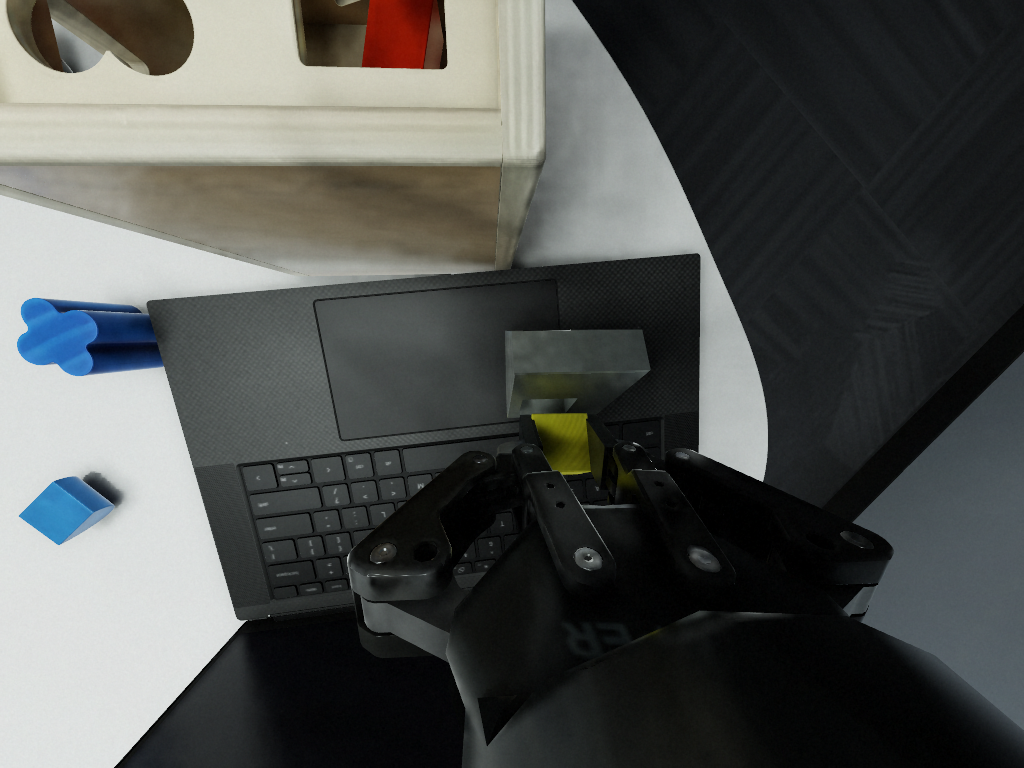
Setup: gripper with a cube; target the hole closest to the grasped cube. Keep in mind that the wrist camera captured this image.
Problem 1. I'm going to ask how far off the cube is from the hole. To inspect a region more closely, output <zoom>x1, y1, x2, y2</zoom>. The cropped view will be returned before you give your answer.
<zoom>490, 350, 620, 480</zoom>
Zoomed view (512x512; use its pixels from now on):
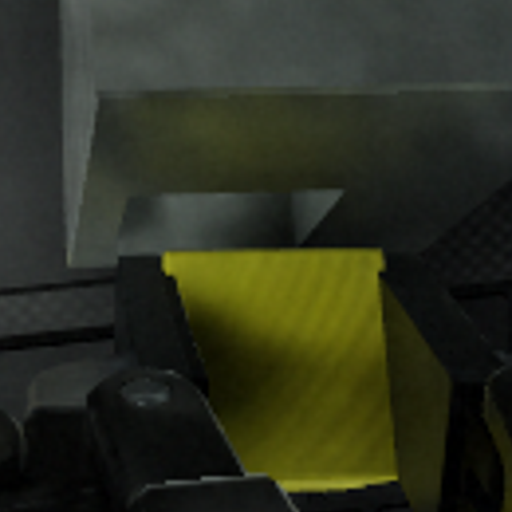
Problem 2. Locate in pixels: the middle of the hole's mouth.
[220, 224]
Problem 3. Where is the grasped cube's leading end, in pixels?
[254, 272]
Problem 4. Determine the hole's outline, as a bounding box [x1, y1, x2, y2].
[111, 189, 346, 254]
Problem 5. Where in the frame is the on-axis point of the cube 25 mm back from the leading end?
[265, 454]
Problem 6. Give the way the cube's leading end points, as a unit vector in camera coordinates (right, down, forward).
[-0.02, -0.95, 0.31]
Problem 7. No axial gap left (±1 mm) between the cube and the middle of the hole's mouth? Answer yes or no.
No
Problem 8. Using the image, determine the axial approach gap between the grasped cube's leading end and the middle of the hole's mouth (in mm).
8.8 mm
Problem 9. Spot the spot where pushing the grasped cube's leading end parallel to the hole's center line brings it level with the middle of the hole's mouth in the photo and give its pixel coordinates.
[248, 212]
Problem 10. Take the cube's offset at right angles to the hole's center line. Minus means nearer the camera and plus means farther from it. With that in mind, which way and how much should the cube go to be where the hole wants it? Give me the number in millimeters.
+5.2 mm
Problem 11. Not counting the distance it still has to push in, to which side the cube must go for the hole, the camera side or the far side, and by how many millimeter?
To the far side, 5.2 mm.
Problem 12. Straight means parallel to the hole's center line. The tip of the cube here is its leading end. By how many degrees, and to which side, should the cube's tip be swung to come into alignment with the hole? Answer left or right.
2 degrees, left
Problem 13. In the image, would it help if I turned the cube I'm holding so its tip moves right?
No
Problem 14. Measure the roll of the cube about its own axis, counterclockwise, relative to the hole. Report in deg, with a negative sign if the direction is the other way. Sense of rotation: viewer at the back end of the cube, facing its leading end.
1
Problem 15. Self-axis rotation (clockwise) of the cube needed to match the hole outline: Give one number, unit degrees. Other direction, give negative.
1
